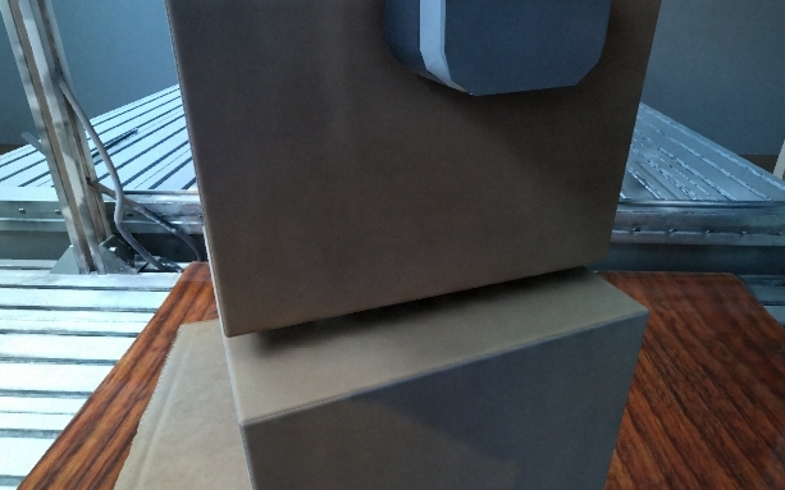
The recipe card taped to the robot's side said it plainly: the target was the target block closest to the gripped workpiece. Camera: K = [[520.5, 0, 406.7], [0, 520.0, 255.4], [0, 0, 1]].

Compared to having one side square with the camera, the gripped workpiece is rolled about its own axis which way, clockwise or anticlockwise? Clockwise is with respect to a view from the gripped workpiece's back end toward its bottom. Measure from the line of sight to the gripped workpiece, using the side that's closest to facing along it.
Anticlockwise
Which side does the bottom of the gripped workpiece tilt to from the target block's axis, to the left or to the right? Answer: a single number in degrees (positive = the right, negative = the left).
-1
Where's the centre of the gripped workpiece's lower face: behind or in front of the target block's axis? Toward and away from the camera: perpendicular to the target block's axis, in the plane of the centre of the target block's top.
Behind
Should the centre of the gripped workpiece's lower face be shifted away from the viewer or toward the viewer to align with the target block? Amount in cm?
Toward, 1.05 cm
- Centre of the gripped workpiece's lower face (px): (375, 219)
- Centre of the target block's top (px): (394, 260)
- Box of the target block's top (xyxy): [200, 184, 654, 426]
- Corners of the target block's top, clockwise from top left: (200, 224), (465, 184), (654, 308), (237, 426)
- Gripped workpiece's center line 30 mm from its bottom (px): (374, 52)
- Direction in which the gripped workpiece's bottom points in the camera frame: [-0.02, 0.89, 0.46]
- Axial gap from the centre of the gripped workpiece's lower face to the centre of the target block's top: 0.33 cm
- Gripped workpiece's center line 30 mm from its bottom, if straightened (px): (370, 52)
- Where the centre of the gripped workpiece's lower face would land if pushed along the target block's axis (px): (375, 234)
